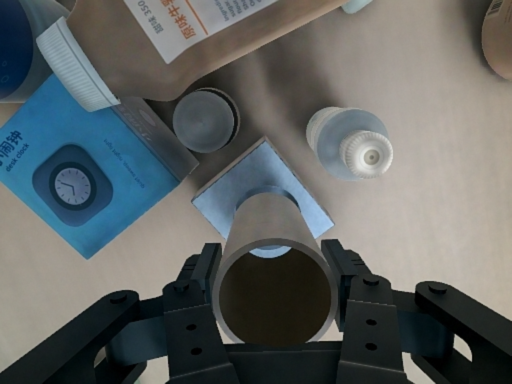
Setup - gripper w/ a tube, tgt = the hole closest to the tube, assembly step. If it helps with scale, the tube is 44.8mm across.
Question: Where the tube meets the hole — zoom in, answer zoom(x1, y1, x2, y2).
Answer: zoom(130, 124, 390, 384)
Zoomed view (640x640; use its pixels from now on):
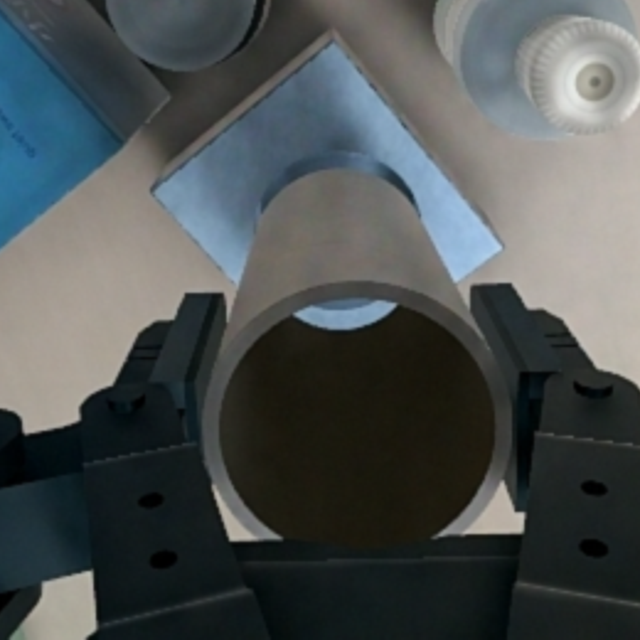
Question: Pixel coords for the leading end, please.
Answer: (339, 254)
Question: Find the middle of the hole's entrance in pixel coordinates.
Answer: (337, 232)
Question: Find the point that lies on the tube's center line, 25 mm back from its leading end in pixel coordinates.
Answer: (342, 283)
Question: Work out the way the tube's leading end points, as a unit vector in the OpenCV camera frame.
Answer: [0.01, -0.16, 0.99]
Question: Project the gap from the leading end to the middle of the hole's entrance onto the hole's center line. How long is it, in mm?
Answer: 14.9 mm
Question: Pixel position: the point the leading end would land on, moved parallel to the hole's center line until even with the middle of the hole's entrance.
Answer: (338, 235)
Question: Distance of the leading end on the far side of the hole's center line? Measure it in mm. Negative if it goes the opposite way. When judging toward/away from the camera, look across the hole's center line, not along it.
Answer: 0.8
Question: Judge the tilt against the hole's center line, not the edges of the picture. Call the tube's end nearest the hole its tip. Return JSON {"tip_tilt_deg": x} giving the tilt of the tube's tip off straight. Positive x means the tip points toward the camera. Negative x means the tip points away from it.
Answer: {"tip_tilt_deg": -6}
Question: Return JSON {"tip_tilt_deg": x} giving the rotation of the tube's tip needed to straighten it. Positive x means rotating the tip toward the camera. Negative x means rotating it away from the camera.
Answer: {"tip_tilt_deg": 6}
